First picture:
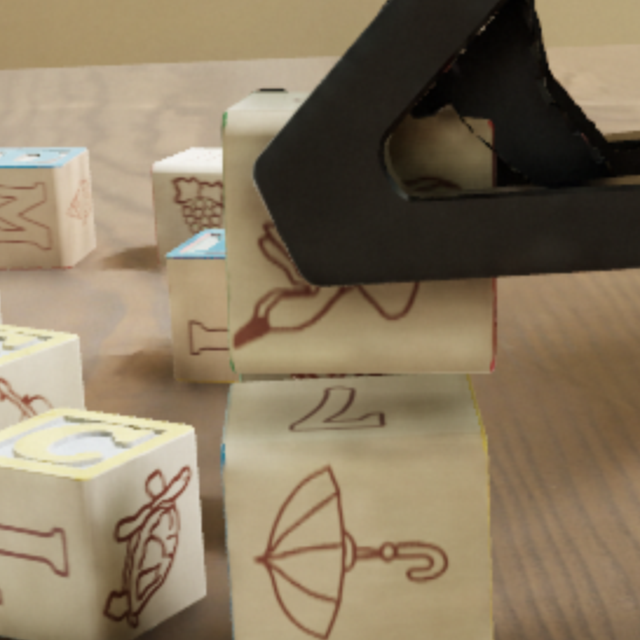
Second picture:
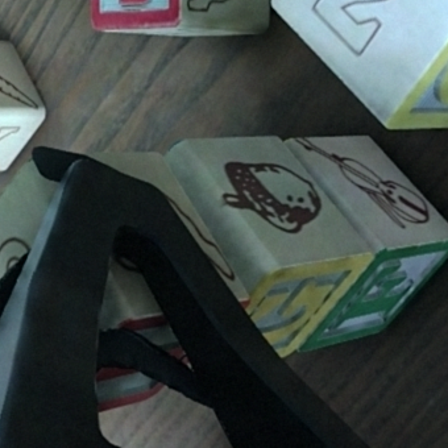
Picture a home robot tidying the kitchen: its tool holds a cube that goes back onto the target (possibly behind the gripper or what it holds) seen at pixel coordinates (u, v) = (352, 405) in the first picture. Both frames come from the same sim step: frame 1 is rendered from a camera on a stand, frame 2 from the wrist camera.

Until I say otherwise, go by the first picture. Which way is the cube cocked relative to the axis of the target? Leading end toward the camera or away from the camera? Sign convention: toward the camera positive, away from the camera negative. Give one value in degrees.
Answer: 4
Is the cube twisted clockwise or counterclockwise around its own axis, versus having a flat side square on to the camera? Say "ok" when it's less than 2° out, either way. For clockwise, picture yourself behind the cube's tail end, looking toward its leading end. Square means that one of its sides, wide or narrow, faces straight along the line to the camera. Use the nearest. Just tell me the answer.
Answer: clockwise
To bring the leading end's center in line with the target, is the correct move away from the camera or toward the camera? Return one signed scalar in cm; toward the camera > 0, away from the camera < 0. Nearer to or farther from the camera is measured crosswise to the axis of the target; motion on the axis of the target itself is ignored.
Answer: 0.03
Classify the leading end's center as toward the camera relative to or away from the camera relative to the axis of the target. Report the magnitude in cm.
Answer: away, 0.03 cm
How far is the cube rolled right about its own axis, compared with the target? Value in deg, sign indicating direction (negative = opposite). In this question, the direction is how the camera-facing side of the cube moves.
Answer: -5
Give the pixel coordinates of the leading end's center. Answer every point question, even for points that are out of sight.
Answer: [370, 351]
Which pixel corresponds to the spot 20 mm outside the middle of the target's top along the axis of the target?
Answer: [344, 243]
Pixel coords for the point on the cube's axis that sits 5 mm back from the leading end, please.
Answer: [370, 310]
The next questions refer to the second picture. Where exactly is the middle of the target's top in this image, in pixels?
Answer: [177, 260]
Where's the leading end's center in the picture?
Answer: [158, 275]
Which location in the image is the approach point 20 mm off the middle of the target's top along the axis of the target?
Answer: [90, 273]
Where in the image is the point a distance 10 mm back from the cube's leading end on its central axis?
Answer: [117, 280]
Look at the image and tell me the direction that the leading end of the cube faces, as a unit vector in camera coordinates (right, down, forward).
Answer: [0.68, 0.05, 0.73]
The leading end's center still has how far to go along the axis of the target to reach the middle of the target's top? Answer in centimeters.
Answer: 0.66 cm
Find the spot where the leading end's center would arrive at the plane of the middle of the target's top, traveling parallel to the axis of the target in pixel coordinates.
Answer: [186, 270]
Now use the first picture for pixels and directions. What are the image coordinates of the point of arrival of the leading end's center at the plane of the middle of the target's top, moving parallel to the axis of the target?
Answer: [373, 404]
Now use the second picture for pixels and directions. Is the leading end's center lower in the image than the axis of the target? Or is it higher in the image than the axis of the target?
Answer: lower
